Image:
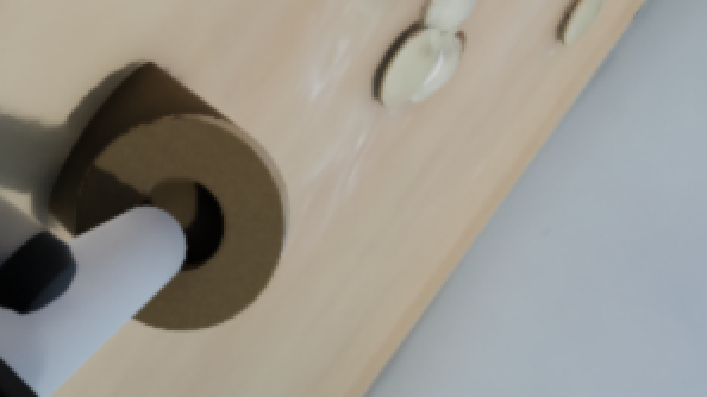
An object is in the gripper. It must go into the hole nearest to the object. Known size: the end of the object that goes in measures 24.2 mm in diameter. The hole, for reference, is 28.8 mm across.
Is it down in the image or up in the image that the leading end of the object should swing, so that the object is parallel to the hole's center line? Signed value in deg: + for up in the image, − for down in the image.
1

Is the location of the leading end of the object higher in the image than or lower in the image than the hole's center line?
Lower

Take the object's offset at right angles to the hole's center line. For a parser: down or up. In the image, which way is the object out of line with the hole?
down
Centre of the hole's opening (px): (177, 224)
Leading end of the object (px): (147, 246)
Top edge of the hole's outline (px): (177, 177)
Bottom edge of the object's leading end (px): (146, 286)
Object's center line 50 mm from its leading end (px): (105, 275)
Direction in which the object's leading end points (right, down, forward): [0.15, 0.01, 0.99]
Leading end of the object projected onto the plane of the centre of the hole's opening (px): (149, 244)
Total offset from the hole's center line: 10.9 mm
